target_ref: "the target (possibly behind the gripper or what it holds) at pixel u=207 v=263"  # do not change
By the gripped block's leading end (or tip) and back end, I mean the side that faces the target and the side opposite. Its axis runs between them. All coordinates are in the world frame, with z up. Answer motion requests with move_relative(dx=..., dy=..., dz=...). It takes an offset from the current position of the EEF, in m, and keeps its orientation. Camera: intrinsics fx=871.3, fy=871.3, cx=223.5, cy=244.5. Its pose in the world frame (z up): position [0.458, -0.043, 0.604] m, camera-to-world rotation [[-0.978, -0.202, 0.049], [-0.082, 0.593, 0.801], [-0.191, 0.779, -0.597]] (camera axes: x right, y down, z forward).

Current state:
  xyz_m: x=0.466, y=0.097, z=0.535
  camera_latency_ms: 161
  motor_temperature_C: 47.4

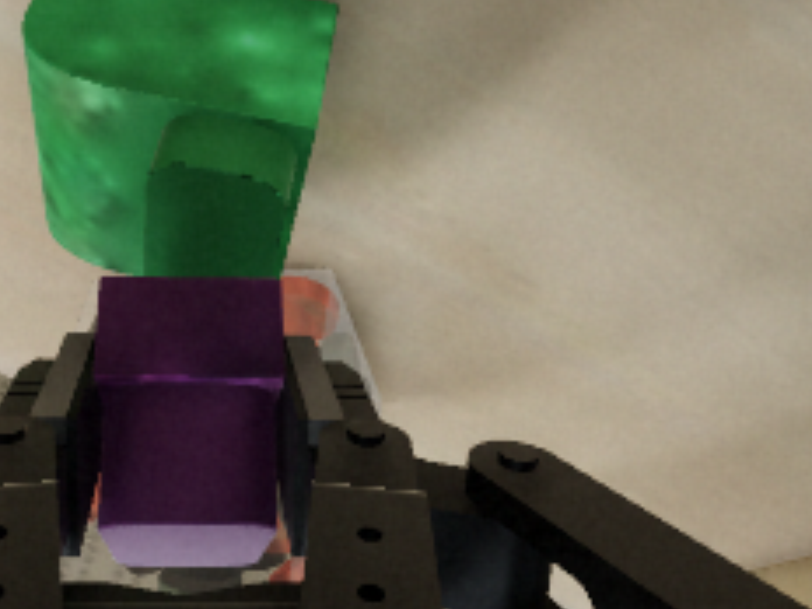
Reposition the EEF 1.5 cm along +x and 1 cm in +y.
move_relative(dx=0.015, dy=0.010, dz=0.000)
